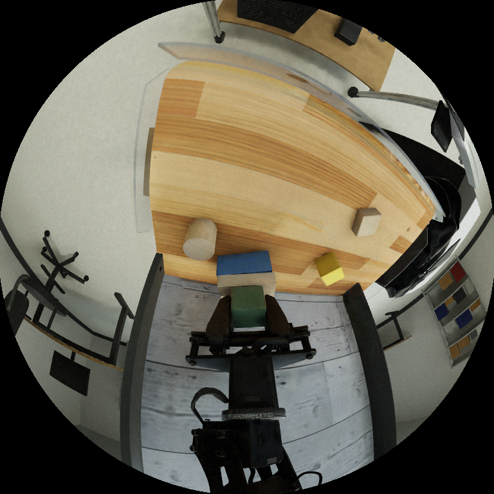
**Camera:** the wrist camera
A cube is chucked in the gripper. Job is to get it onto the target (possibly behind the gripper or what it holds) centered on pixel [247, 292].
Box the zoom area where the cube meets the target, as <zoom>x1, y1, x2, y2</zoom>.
<zoom>190, 230, 310, 350</zoom>
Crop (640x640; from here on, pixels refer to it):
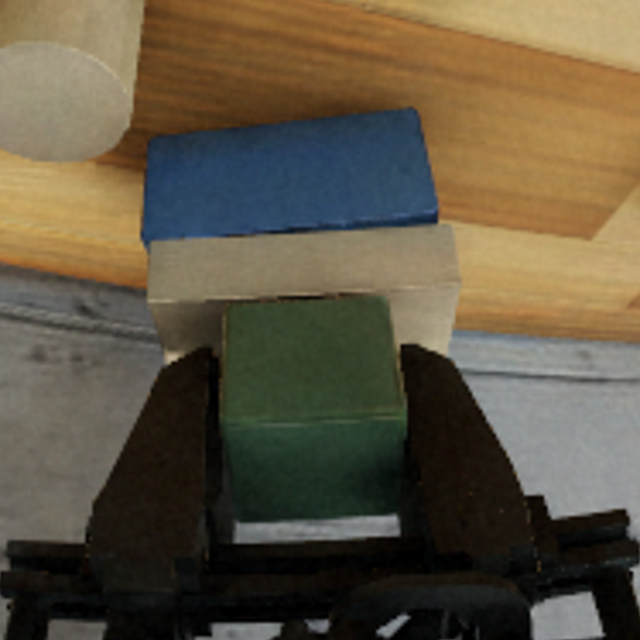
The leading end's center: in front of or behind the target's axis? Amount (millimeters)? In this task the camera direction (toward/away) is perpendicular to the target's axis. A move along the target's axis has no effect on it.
in front, 3.8 mm
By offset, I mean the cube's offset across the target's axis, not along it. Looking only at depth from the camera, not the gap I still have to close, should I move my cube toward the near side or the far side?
Toward the far side.
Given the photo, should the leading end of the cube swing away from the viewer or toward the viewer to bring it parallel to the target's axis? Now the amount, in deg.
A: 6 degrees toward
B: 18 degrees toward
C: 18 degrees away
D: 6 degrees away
B
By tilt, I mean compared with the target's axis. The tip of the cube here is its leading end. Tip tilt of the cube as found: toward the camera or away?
As found, the tip is tilted 18° away from the camera.
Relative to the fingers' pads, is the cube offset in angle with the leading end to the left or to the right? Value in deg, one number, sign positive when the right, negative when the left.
0
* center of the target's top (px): (306,333)
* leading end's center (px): (309,353)
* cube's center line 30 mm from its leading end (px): (316,473)
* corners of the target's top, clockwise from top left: (145,302), (463,283), (448,357), (167,373)
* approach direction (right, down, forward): [-0.05, -0.70, 0.71]
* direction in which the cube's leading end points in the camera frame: [-0.04, -0.45, 0.89]
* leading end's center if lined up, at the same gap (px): (308,363)
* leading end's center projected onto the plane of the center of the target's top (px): (307,324)
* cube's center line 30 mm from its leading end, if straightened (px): (318,498)
